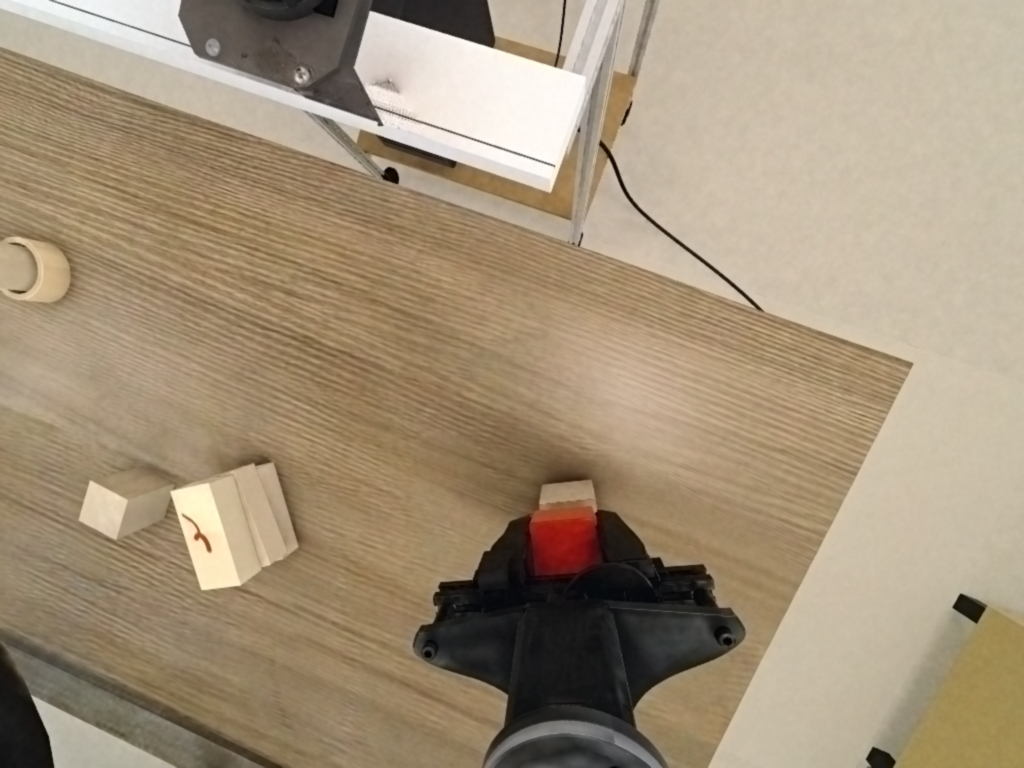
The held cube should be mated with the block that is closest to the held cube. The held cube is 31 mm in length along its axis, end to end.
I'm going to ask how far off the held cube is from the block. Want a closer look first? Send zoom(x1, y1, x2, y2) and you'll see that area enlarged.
zoom(480, 470, 630, 620)
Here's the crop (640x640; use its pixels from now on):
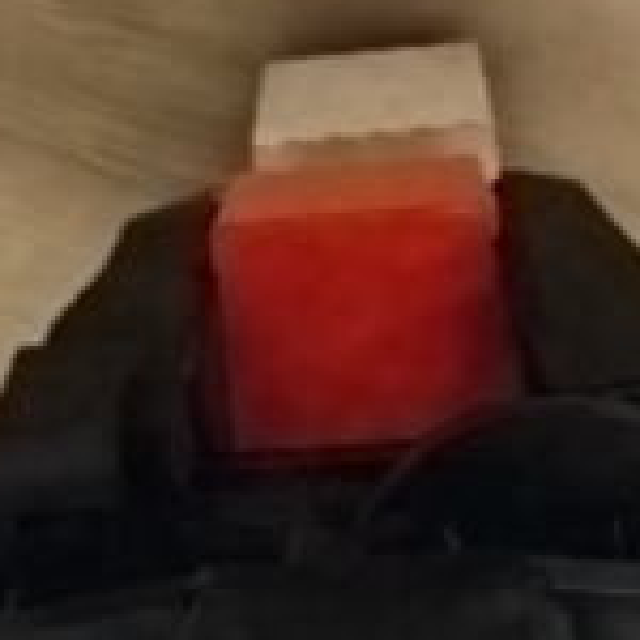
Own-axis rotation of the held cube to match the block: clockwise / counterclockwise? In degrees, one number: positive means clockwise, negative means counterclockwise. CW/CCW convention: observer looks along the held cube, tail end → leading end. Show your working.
Across its leading end, its midline runs from [246, 295] to [496, 276]
Matched to the block, that would run from [247, 296] to [496, 275]
So it's rolled about 1° clockwise
So: -1
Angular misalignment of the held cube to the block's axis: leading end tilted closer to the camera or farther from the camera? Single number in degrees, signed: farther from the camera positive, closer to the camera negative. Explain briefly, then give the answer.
Leading end at [370, 286]
30 mm back along its center line: [368, 360]
If it were straight, that would be at [377, 433]
The difference has a component of 68.6 px closer to the camera
At about 9.53 px/mm, that's 68.6 / 9.53 = 7.2 mm
Its tail end leans asin(7.2 / 30) = 14° that way, so its leading end points farther from the camera
So: 14
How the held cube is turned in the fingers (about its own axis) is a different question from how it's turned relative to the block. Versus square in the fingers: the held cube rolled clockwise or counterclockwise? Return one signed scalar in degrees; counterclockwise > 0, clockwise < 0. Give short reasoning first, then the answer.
Across its leading end, its midline runs from [246, 295] to [496, 276]
Square in the fingers, that would run from [247, 296] to [496, 275]
So it's rolled about 0°
So: 0
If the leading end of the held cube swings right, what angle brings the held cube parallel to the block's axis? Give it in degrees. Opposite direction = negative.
-1
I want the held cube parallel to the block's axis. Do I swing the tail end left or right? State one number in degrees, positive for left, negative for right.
-1
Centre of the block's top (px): [386, 241]
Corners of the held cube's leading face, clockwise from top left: [233, 171], [479, 151], [514, 405], [260, 421]
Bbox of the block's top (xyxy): [249, 120, 524, 359]
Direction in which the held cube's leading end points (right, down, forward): [0.15, 0.15, 0.98]
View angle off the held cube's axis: 13 degrees
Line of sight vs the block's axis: 26 degrees
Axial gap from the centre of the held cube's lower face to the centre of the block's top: 11.3 mm
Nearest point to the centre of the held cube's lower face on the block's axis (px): [389, 286]
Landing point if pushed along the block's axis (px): [368, 241]
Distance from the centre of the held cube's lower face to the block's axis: 2.2 mm
